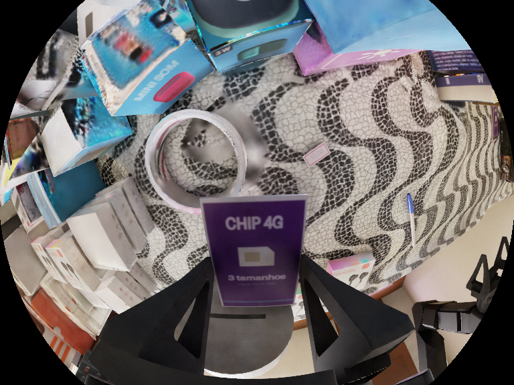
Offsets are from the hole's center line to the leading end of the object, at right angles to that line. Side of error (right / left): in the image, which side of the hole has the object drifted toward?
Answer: Right
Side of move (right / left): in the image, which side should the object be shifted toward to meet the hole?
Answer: Left
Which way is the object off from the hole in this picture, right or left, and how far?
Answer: Right, 23.6 mm
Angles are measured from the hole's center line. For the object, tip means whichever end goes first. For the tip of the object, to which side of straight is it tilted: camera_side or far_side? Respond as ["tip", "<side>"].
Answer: ["tip", "camera_side"]
